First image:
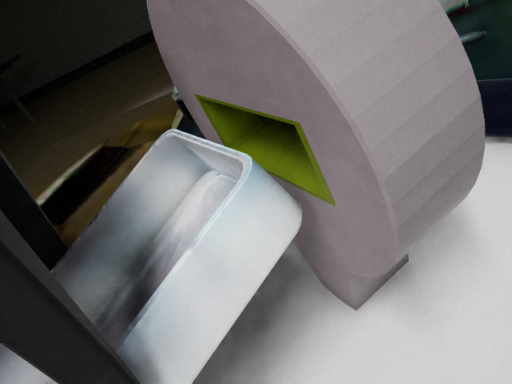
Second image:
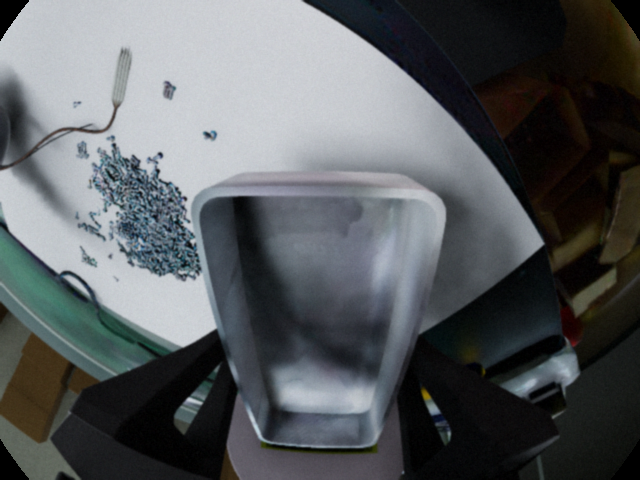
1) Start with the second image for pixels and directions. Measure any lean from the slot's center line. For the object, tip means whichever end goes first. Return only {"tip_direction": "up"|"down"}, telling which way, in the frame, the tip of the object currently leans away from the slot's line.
{"tip_direction": "down"}
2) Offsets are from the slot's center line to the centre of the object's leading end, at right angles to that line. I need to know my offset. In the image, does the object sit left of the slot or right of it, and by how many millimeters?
Left of it, 2.0 mm
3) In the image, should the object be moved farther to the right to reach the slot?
Yes
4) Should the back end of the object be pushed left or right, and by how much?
Right, 3°
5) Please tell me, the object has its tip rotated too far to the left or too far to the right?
Too far to the right.
